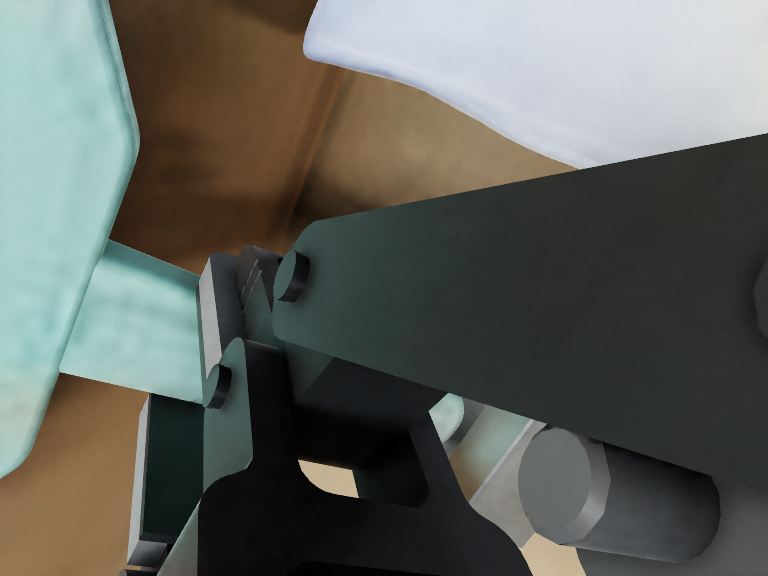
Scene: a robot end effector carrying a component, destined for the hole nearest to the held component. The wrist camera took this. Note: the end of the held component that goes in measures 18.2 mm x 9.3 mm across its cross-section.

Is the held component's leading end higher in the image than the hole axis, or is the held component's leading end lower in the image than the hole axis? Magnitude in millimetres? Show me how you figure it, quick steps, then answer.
Leading end at [452, 418], hole at [457, 418]
Gap along the axis ≈ 2.8 mm
Pushed straight in, it lands at [462, 421]
Its miss has a component of 1.2 px toward the bottom of the picture
Scale that way ≈ 4.43 px/mm
Offset = 1.2 / 4.43 = 0.3 mm
=> Lower, 0.3 mm
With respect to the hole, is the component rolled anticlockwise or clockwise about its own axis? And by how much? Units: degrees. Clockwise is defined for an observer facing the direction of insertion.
Anticlockwise, 4°
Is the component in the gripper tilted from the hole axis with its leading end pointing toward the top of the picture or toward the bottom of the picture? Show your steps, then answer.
Leading end at [452, 418]
50 mm back along its center line: [245, 355]
If it were straight, that would be at [240, 361]
The difference has a component of 7.1 px toward the top of the picture
At about 5.29 px/mm, that's 7.1 / 5.29 = 1.3 mm
Its rear end leans asin(1.3 / 50) = 1° that way, so its leading end points toward the bottom of the picture
=> Down
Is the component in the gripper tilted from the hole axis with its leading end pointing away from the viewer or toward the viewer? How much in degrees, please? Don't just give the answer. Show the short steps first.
Leading end at [452, 418]
50 mm back along its center line: [245, 355]
If it were straight, that would be at [240, 361]
The difference has a component of 2.3 px toward the viewer
At about 1.25 px/mm, that's 2.3 / 1.25 = 1.8 mm
Its rear end leans asin(1.8 / 50) = 2° that way, so its leading end points away from the viewer
=> Away, 2°
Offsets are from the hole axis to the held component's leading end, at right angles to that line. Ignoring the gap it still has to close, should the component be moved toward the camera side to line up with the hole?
No
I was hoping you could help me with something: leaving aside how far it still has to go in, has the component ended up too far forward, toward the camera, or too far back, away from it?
forward
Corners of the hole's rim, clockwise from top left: [471, 370], [488, 402], [442, 467], [429, 433]
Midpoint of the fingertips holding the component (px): [232, 364]
